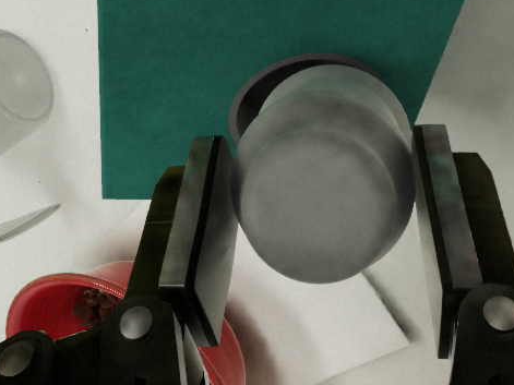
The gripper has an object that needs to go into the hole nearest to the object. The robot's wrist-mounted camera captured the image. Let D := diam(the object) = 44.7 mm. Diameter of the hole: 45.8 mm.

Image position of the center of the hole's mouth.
(310, 116)
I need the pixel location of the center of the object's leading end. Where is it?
(331, 142)
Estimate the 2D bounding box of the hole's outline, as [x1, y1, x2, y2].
[236, 59, 382, 166]
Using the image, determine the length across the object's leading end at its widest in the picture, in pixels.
157
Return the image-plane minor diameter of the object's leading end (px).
153
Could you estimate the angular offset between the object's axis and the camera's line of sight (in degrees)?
10
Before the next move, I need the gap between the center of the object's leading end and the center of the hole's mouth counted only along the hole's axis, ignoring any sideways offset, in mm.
16.6
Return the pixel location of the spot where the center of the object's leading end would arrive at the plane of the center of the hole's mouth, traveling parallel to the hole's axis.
(322, 103)
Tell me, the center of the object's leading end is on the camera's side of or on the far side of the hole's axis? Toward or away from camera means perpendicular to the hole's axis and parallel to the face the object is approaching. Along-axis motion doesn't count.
camera's side
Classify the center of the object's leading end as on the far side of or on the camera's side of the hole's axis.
camera's side
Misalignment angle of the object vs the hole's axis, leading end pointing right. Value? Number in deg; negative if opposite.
5
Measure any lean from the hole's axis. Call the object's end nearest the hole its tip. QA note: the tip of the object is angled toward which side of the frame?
Right
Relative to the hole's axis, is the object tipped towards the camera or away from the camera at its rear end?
towards
